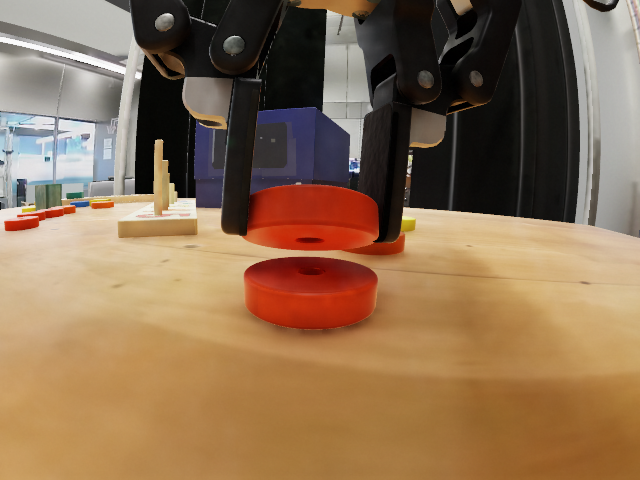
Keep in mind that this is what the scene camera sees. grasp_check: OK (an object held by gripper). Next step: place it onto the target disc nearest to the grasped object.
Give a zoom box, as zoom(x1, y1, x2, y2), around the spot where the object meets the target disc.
zoom(170, 100, 460, 390)
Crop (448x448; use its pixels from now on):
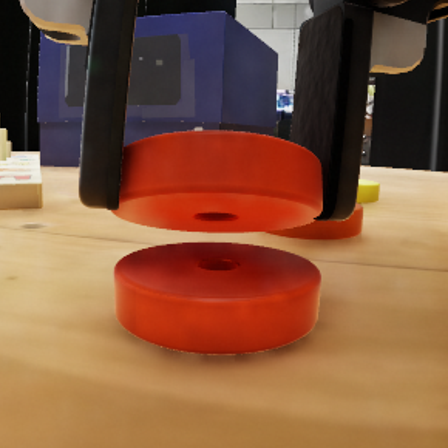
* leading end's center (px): (215, 217)
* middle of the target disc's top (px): (217, 264)
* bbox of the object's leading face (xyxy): [109, 191, 323, 233]
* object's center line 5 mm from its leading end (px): (216, 189)
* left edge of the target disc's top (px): (114, 260)
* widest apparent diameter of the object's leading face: 214 px
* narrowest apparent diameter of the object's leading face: 42 px
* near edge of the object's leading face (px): (215, 191)
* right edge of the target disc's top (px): (320, 266)
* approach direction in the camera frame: [-0.03, 0.98, 0.17]
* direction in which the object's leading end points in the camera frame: [-0.01, 0.98, -0.19]
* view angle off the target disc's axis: 74°
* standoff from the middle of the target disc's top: 8.7 mm
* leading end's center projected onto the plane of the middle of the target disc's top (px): (214, 265)
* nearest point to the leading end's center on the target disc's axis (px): (219, 216)

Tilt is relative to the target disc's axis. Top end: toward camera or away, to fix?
toward

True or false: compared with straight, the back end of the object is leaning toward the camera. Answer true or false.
false

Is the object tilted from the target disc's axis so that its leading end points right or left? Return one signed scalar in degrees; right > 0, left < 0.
1

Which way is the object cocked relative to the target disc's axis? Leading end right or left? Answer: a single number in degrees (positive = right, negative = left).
1
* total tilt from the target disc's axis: 21°
